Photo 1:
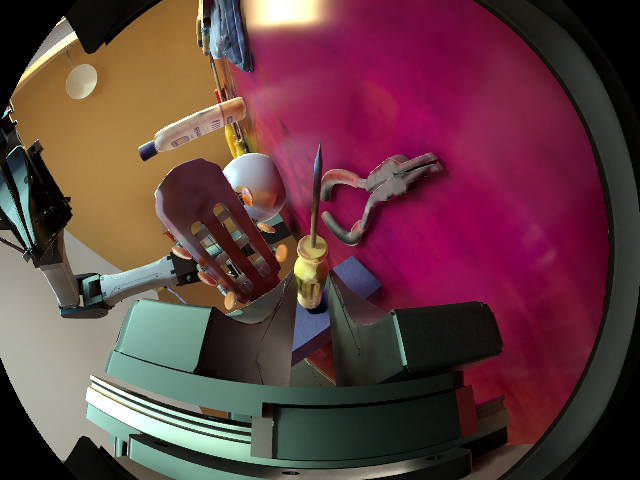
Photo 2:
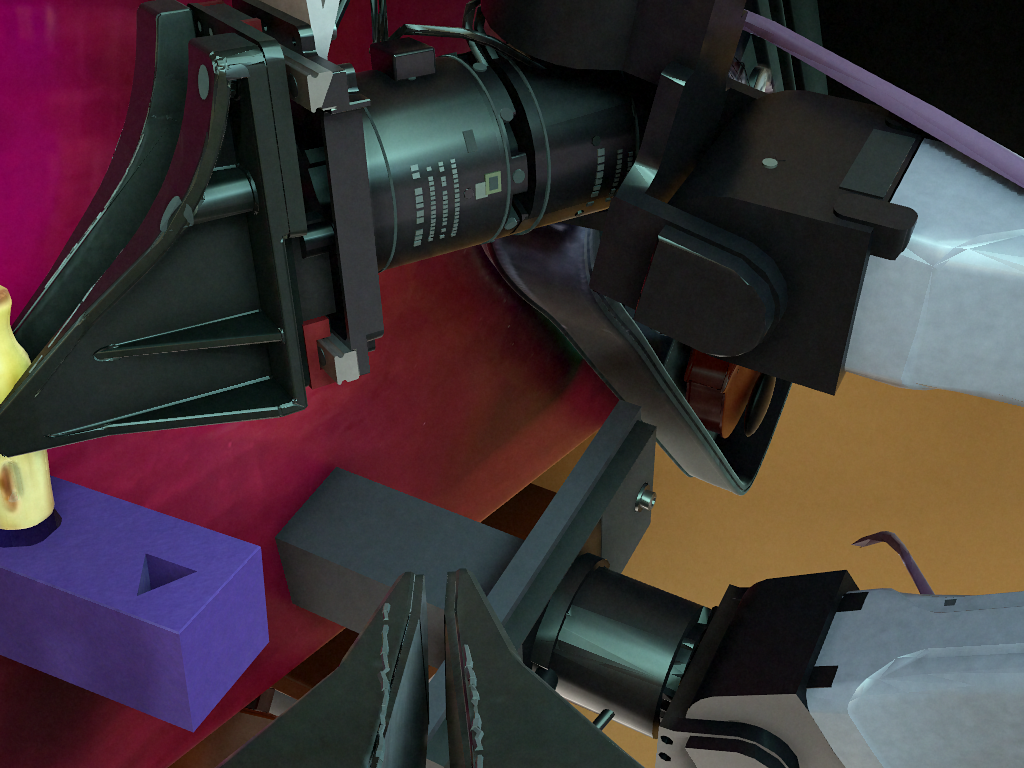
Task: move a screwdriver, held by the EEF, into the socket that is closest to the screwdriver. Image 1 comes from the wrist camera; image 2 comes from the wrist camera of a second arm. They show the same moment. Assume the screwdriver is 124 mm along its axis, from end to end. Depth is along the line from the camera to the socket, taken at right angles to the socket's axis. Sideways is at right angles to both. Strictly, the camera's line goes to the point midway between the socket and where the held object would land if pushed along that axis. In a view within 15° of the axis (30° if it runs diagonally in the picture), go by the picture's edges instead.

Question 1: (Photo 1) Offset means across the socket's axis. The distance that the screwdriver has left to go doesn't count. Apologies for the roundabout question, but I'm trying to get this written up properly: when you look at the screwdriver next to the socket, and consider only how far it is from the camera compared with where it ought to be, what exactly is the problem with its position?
It's too far from the camera
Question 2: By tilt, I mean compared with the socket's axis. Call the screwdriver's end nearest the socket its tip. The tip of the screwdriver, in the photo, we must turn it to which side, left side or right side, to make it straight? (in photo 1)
right
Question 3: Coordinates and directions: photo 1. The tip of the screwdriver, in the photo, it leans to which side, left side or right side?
left
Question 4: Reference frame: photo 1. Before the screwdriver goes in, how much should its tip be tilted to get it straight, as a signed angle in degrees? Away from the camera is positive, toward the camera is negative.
-3°
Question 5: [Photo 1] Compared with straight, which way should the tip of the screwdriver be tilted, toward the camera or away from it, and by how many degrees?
Toward the camera, 3°
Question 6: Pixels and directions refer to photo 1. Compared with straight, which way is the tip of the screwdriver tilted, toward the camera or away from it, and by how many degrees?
Away from the camera, 3°
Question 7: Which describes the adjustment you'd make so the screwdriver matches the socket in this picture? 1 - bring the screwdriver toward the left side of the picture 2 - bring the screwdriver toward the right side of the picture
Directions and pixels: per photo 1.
2
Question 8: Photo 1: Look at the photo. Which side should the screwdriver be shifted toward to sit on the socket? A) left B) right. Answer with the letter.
B
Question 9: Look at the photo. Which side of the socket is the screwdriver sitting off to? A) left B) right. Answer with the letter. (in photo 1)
A
